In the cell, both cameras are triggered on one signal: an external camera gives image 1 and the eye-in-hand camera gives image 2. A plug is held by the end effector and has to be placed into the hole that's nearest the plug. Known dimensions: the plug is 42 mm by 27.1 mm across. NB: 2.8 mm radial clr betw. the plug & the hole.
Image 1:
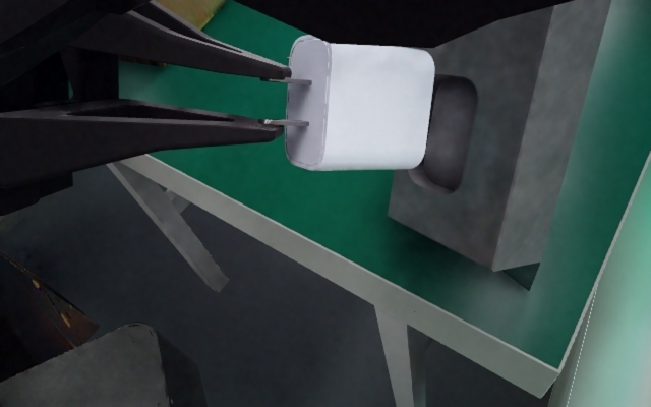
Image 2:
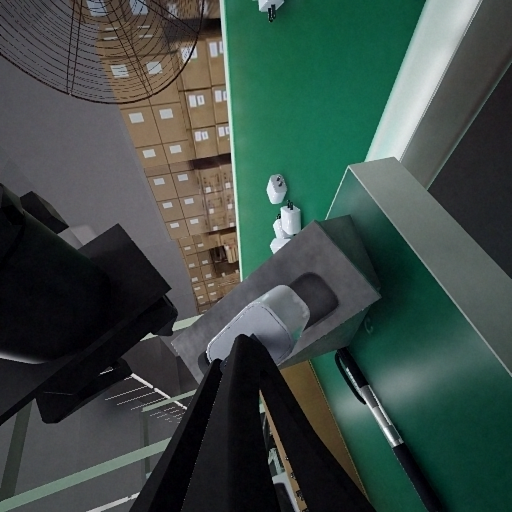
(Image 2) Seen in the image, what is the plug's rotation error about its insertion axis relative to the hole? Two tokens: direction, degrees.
anticlockwise 4.7
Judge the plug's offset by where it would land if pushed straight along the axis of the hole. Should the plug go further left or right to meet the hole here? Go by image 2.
right
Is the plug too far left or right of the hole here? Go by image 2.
left
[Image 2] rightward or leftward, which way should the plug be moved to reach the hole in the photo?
rightward
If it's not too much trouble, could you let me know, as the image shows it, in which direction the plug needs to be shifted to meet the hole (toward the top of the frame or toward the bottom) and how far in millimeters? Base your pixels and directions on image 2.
Toward the top of the frame, 1.8 mm
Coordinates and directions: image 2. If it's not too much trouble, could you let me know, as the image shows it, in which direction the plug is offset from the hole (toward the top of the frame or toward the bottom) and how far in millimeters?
Toward the bottom of the frame, 1.8 mm
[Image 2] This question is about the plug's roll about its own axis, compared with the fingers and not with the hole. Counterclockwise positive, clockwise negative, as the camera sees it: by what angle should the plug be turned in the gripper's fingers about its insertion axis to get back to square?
-6.0°
